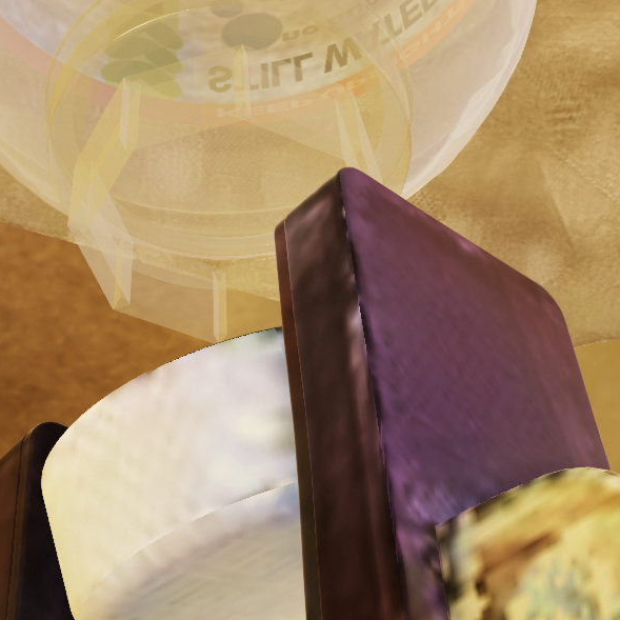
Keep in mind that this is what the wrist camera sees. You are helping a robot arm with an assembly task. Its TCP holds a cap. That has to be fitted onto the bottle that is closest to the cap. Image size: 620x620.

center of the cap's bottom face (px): (245, 432)
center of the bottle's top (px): (231, 233)
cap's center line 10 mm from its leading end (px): (289, 568)
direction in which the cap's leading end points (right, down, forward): [-0.28, -0.76, 0.59]
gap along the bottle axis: 12.0 mm
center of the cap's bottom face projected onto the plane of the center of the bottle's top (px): (241, 309)
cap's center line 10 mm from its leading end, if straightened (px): (250, 556)
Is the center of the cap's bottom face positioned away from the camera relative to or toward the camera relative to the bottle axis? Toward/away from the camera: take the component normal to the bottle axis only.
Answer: away
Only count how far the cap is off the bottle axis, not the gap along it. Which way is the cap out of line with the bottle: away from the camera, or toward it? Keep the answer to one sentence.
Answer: It is out of line away from the camera.
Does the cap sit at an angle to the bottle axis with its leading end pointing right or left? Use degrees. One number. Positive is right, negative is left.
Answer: -15
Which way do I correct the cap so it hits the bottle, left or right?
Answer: left
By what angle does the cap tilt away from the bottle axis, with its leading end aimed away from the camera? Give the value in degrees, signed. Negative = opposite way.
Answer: -15
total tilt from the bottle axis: 21°
